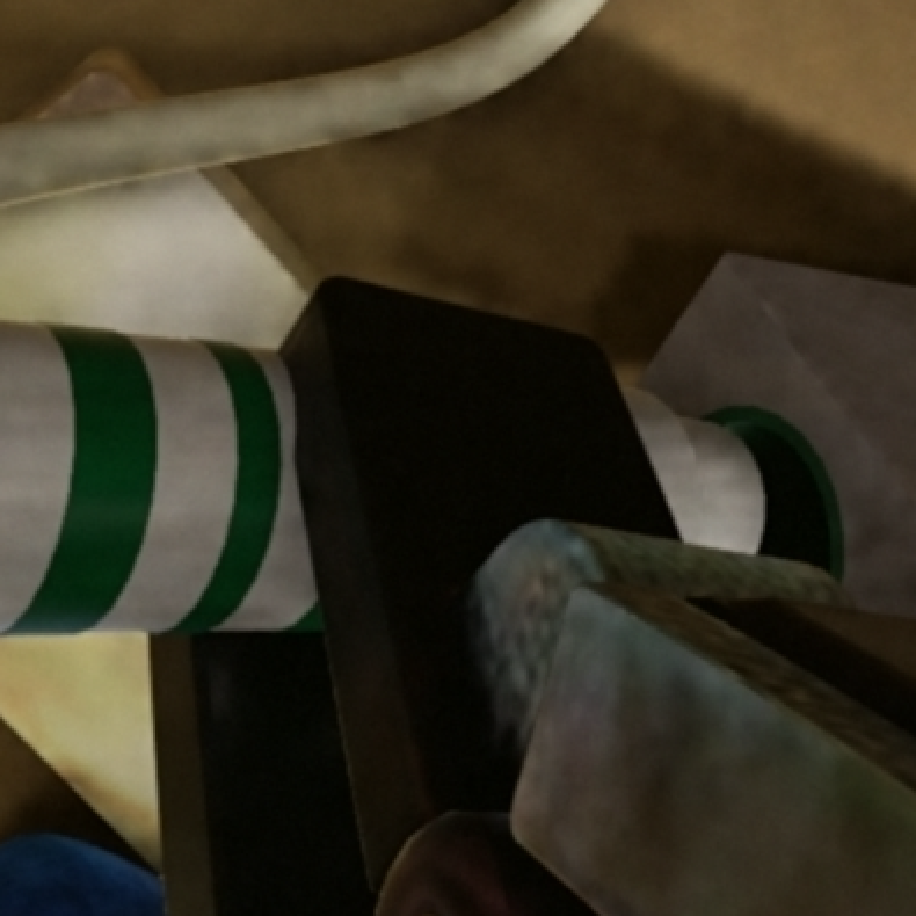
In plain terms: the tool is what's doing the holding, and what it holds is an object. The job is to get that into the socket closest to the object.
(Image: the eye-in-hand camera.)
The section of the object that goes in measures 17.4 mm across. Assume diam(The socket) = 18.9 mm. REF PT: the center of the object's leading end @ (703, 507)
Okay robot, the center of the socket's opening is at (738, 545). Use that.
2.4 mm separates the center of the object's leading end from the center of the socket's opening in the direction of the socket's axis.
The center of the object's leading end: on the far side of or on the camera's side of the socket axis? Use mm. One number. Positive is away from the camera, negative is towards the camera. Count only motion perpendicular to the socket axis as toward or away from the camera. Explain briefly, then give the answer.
Leading end at (703, 507), socket at (738, 545)
Gap along the axis ≈ 2.4 mm
Pushed straight in, it lands at (724, 508)
Its miss has a component of 13.7 px away from the camera
Scale that way ≈ 9.17 px/mm
Offset = 13.7 / 9.17 = 1.5 mm
Answer: +1.5
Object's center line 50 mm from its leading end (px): (117, 479)
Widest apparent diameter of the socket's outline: 253 px
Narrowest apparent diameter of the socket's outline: 176 px
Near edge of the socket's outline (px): (831, 549)
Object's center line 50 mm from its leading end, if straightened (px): (118, 479)
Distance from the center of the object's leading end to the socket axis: 3.2 mm
